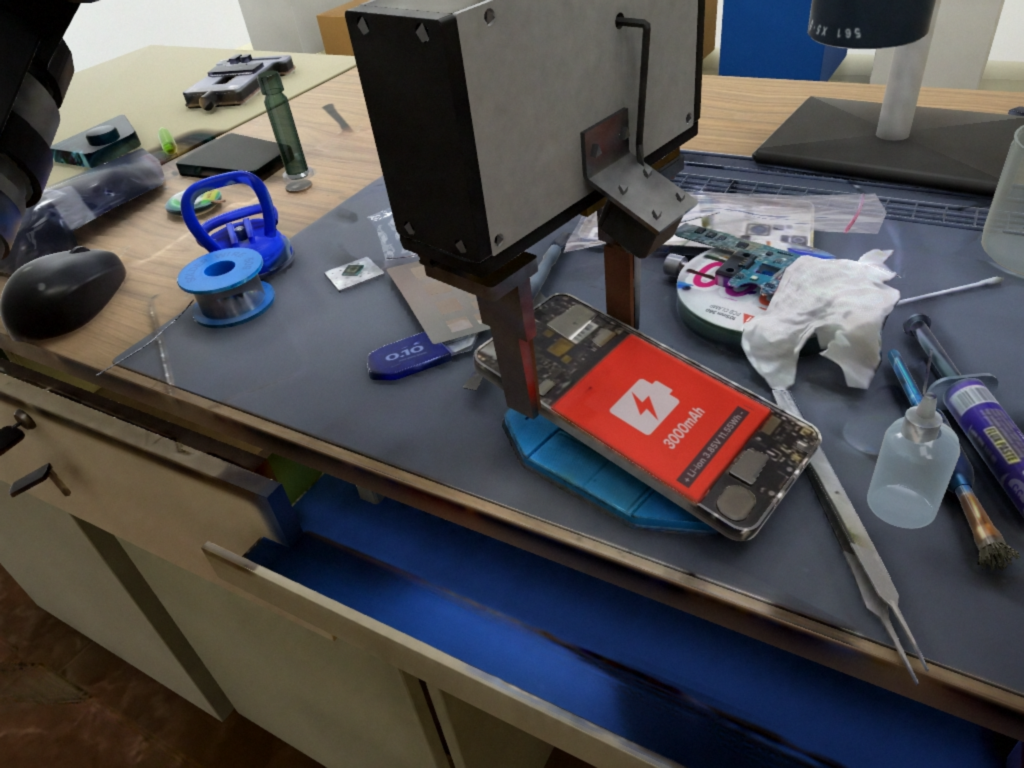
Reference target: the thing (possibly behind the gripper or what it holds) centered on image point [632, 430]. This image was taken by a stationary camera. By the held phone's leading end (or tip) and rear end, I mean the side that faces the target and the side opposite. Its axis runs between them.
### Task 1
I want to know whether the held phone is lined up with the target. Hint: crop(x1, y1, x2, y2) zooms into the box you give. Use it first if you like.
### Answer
crop(350, 140, 960, 750)
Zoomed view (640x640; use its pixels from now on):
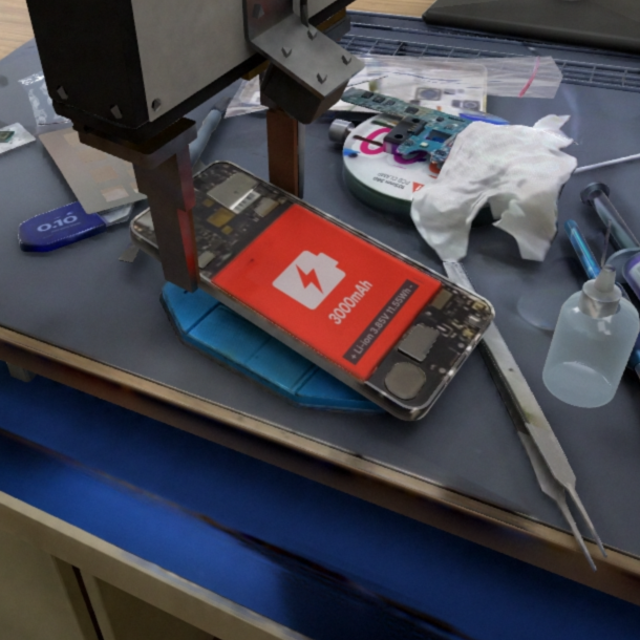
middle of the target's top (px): [296, 304]
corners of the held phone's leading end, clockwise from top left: [122, 239], [219, 164], [496, 319], [414, 431]
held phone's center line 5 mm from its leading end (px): [303, 270]
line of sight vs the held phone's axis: 43 degrees
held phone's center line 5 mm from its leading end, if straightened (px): [301, 269]
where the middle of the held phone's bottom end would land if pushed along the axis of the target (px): [301, 310]
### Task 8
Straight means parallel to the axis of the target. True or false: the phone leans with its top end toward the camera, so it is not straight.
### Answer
True
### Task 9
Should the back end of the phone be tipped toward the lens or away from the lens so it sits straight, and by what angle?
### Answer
Away from the lens, 7°
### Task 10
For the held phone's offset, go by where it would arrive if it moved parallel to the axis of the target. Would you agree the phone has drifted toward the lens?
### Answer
Yes
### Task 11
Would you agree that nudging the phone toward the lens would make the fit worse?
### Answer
Yes
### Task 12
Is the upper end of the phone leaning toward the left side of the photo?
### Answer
No
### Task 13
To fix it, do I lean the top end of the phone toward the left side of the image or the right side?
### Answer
Left side
